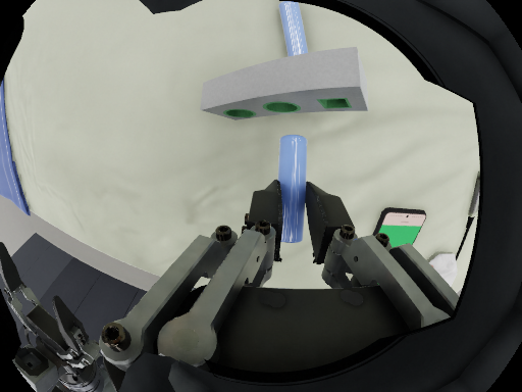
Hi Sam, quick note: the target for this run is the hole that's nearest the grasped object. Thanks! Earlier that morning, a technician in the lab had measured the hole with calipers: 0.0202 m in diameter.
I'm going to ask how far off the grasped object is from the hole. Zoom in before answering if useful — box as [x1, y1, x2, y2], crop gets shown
[210, 50, 390, 230]
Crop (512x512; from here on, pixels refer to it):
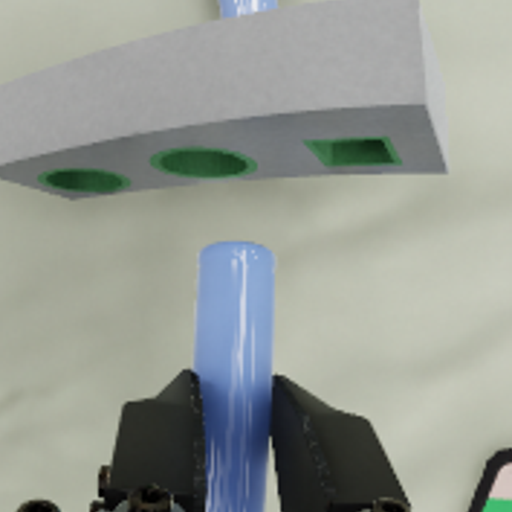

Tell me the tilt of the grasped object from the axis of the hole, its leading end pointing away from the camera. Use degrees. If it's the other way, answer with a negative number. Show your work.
If it were straight, the grasped object would be seen about 81° from end-on
It's seen about 71° from end-on
Its back end leans 81 - 71 = 10° toward the camera, so its leading end points away from the camera
Answer: 10

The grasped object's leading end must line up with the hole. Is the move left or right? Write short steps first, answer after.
Leading end at (236, 252), hole at (203, 164)
Gap along the axis ≈ 19.8 mm
Pushed straight in, it lands at (239, 169)
Its miss has a component of 36.5 px right
Scale that way ≈ 4.35 px/mm
Offset = 36.5 / 4.35 = 8.4 mm
Answer: Left

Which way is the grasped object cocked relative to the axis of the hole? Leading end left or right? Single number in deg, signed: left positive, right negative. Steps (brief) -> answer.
Leading end at (236, 252)
50 mm back along its center line: (226, 474)
If it were straight, that would be at (223, 469)
The difference has a component of 2.0 px right
At about 4.41 px/mm, that's 2.0 / 4.41 = 0.5 mm
Its back end leans asin(0.5 / 50) = 1° that way, so its leading end points left
Answer: 1

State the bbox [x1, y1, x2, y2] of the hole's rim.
[159, 150, 247, 176]

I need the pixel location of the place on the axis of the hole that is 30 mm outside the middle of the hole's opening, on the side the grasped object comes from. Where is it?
(197, 293)

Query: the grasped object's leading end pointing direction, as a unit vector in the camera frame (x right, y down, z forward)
[0.06, -1.00, 0.04]
